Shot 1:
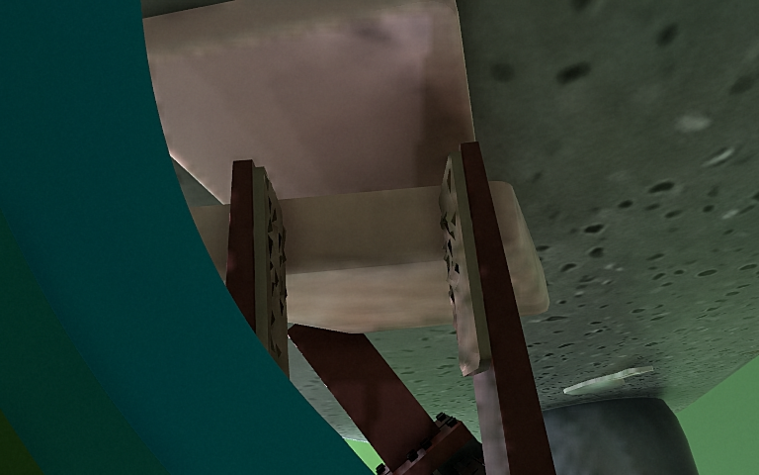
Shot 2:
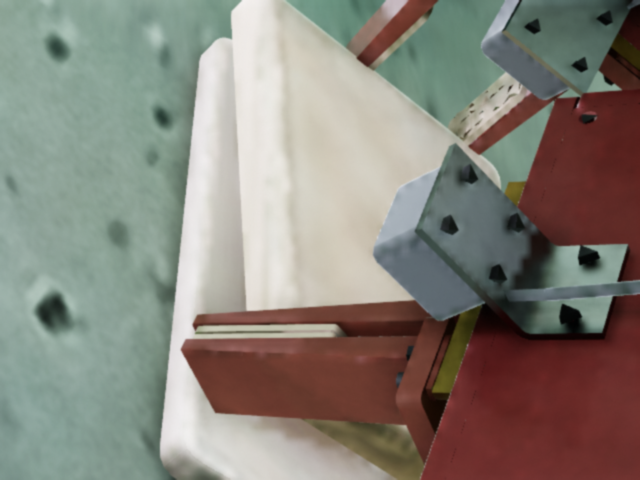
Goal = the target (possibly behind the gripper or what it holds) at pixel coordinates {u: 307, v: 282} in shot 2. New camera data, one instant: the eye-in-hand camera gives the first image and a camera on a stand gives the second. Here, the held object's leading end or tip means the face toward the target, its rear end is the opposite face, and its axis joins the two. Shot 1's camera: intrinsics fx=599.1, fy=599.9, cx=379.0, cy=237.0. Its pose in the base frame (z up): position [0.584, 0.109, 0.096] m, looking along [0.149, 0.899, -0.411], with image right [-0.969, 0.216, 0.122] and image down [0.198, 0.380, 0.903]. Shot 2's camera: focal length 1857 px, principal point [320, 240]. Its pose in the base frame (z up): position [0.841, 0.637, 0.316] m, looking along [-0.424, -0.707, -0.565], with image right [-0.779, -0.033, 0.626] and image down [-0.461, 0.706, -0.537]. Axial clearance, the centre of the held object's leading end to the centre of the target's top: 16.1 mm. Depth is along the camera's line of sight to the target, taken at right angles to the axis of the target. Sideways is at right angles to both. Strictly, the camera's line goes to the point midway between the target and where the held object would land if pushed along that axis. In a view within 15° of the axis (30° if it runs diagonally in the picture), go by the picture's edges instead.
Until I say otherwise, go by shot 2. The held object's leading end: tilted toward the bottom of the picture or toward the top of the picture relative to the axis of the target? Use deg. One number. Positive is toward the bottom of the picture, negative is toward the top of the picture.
-1

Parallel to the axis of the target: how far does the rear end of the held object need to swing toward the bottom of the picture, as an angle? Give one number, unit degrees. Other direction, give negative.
-1

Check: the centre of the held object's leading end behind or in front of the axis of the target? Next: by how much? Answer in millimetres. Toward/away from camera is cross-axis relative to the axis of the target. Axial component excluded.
2 mm behind

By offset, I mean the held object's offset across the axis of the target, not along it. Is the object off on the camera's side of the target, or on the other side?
the other side

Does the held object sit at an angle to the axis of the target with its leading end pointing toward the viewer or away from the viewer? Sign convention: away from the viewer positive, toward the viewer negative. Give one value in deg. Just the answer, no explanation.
8

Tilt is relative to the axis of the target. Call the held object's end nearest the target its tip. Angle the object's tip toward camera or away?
toward
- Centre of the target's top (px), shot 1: [361, 210]
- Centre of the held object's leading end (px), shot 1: [381, 254]
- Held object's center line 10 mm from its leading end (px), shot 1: [384, 287]
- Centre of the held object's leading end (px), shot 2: [355, 259]
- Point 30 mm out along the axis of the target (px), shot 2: [375, 224]
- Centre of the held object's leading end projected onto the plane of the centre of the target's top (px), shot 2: [319, 289]
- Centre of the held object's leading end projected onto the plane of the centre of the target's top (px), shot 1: [374, 207]

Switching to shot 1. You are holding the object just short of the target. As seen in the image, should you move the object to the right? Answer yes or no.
No

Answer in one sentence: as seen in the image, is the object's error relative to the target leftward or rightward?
Its error is rightward.

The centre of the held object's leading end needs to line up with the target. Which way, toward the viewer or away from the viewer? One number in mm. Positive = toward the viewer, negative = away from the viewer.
0
